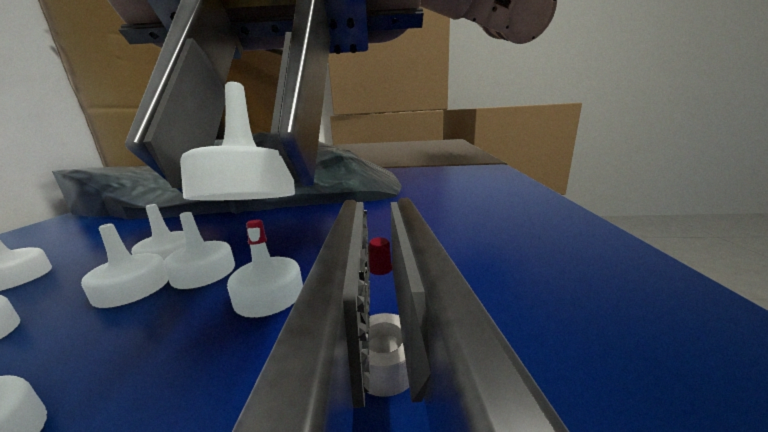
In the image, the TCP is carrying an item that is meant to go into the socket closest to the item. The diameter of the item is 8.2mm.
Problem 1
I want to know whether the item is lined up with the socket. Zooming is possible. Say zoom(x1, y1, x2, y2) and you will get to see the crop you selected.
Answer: zoom(320, 200, 510, 390)
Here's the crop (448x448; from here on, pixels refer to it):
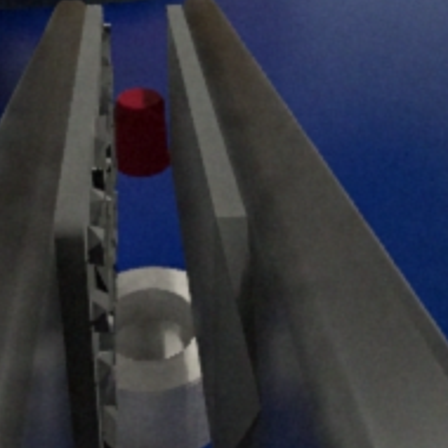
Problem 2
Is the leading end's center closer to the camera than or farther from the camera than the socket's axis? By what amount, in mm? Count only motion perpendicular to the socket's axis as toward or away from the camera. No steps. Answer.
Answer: 6.4 mm farther
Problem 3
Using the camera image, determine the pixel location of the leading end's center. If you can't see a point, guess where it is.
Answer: (142, 161)
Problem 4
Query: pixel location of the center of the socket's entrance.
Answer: (149, 322)
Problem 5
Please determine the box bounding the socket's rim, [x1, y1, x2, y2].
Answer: [101, 288, 197, 361]
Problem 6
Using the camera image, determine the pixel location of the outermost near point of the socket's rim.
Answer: (152, 361)
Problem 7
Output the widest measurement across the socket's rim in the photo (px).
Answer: 96
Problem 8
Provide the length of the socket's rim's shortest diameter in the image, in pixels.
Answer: 72
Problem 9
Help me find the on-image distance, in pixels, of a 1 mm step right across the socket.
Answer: 6.9
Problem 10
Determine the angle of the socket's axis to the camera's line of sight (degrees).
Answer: 46
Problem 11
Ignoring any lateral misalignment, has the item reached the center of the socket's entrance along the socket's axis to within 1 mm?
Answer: No
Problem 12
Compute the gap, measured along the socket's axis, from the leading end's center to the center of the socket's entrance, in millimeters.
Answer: 22.8
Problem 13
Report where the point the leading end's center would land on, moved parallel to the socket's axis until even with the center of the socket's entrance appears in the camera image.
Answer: (150, 290)
